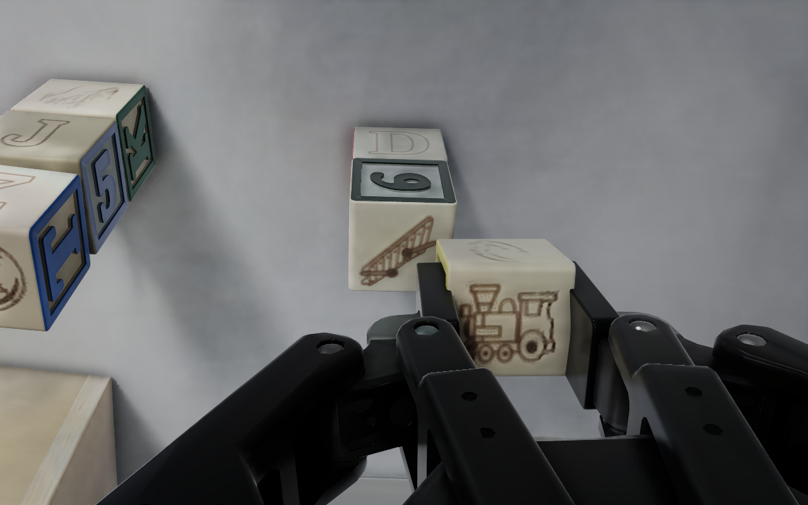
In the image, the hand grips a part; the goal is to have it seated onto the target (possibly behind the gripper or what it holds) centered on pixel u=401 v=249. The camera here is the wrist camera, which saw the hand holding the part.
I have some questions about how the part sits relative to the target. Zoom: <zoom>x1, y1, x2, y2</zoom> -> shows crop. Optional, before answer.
<zoom>280, 20, 760, 500</zoom>
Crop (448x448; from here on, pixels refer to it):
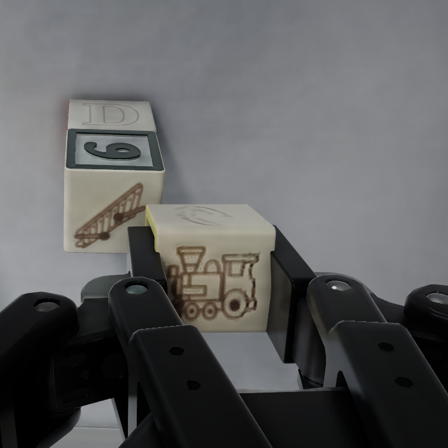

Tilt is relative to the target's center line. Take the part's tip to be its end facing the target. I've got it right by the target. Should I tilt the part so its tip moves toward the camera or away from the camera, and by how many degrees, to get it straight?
Tip toward the camera, 19°

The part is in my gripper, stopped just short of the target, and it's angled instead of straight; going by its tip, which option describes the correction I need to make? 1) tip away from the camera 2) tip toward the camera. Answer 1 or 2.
2

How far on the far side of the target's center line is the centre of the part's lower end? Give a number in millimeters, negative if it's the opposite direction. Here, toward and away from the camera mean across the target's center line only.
+10

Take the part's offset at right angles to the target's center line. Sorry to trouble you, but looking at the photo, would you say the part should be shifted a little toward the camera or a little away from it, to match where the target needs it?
toward

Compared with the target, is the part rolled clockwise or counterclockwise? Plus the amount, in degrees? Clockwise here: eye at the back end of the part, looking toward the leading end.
2° counterclockwise

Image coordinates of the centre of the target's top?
(112, 214)

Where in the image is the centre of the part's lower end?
(194, 249)

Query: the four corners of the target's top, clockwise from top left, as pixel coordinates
(64, 168), (166, 171), (156, 255), (63, 253)

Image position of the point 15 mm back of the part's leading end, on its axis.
(204, 265)

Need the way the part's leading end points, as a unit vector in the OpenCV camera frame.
[-0.04, -0.23, 0.97]

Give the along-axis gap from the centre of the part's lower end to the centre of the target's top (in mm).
12

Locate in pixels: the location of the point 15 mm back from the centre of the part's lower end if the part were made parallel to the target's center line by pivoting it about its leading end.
(203, 281)

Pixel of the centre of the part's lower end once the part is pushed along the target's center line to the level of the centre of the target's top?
(188, 227)

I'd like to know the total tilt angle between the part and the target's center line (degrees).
19
